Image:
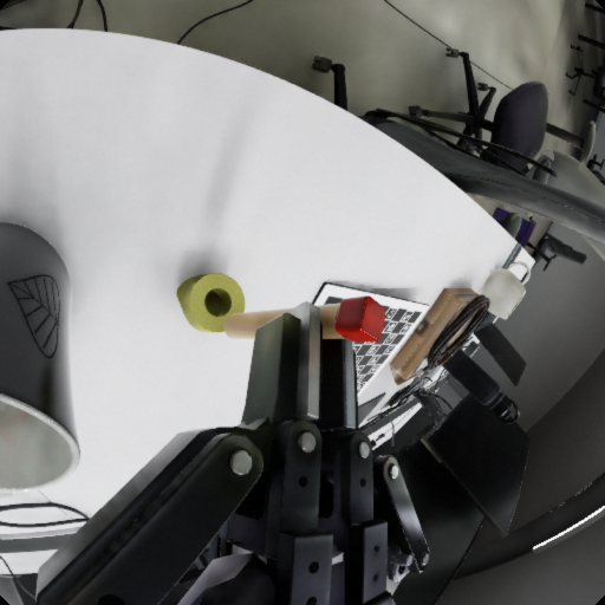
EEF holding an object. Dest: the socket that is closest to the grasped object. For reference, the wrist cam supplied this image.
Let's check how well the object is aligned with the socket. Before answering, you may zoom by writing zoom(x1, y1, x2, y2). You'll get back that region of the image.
zoom(160, 260, 310, 410)
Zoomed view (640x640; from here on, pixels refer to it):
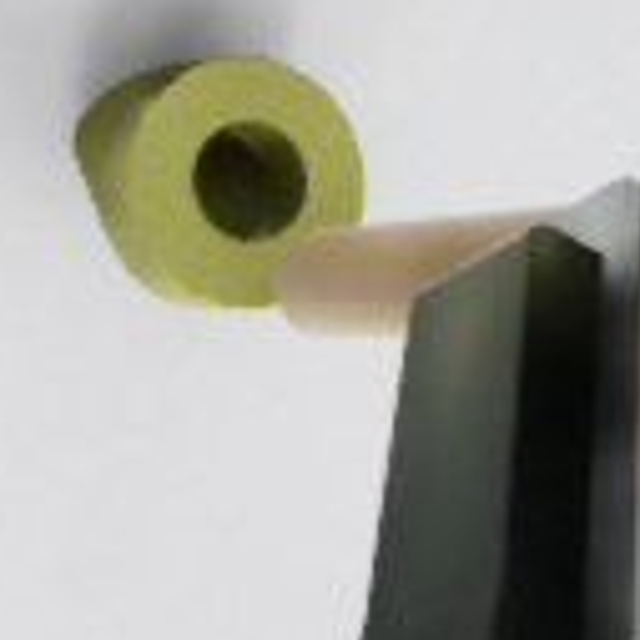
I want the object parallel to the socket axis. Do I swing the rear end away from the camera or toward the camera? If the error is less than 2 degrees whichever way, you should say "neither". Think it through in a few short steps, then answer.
Leading end at [323, 283]
20 mm back along its center line: [408, 279]
If it were straight, that would be at [393, 277]
The difference has a component of 14.9 px away from the camera
At about 8.57 px/mm, that's 14.9 / 8.57 = 1.7 mm
Its rear end leans asin(1.7 / 20) = 5° that way, so its leading end points toward the camera
So: toward
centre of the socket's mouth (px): [250, 180]
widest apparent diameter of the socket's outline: 122 px
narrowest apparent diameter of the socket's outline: 113 px
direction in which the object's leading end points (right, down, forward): [-0.65, 0.09, 0.76]
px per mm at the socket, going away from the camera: 7.0
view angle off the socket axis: 19 degrees
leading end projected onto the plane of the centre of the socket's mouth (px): [268, 287]
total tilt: 5 degrees
